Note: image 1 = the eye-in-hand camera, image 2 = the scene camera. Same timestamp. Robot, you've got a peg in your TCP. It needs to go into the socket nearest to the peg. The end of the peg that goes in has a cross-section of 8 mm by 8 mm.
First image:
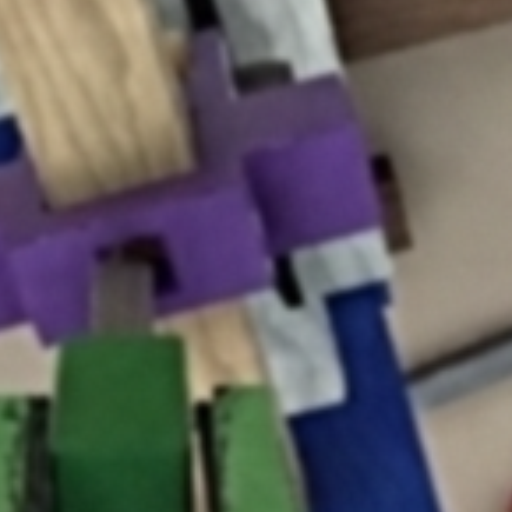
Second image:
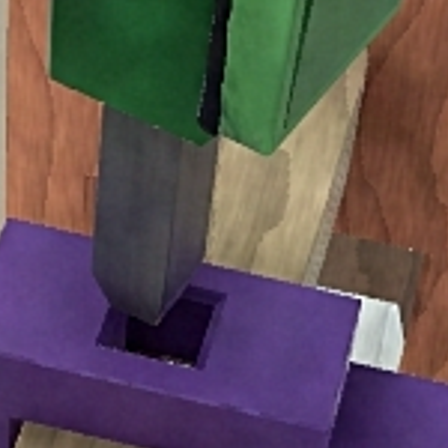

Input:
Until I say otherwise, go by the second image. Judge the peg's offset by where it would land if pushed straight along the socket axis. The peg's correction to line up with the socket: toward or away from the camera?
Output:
Toward
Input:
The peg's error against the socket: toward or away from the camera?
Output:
Away
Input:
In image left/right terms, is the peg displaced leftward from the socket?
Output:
Yes
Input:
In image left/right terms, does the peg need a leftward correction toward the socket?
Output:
No
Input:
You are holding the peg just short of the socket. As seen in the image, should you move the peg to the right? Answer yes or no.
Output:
Yes
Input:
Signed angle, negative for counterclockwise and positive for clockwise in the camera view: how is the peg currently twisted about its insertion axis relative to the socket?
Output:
16°
